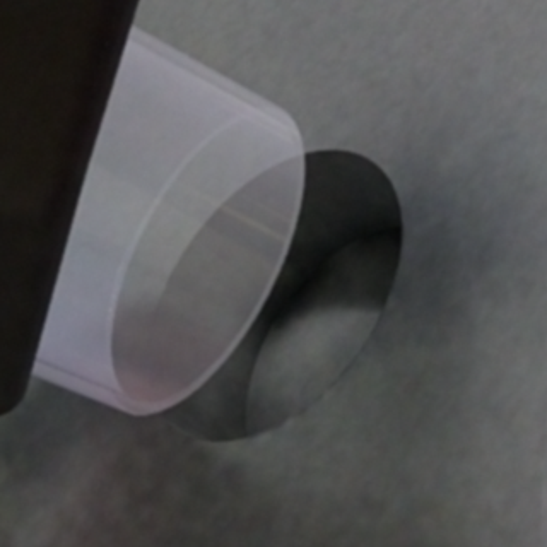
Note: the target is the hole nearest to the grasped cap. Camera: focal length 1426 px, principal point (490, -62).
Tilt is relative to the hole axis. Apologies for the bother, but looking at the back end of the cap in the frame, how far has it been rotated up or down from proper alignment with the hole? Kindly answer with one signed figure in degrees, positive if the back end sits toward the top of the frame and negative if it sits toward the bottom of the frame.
-10°
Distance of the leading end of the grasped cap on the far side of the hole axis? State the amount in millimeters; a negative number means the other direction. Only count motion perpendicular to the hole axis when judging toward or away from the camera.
-1.2
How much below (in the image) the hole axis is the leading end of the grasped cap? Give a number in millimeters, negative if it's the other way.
1.2
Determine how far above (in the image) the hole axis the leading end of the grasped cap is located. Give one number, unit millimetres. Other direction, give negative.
-1.2
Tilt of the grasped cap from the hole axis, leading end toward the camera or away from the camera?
toward
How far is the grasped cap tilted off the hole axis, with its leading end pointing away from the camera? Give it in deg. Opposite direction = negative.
-9
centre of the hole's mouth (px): (271, 286)
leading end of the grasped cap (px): (201, 252)
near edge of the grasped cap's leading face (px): (263, 307)
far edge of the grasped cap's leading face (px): (149, 208)
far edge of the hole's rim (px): (197, 231)
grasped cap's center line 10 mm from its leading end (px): (90, 200)
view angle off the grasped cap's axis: 64°
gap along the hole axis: 8.4 mm
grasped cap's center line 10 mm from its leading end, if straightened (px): (111, 186)
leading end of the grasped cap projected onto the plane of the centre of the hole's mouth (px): (269, 303)
